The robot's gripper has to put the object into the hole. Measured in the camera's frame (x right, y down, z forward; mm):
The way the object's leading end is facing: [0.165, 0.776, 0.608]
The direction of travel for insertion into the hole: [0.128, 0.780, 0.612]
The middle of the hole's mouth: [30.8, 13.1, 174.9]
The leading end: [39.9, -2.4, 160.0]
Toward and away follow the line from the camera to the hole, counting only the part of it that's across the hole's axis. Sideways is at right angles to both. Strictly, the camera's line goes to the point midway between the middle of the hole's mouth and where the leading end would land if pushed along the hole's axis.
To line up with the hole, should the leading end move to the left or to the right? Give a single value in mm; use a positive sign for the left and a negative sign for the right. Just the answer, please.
12
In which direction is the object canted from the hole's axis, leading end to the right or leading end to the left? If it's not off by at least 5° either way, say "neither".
neither
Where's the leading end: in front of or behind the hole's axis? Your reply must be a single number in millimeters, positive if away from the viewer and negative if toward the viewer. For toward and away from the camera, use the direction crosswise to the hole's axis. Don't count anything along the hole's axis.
0
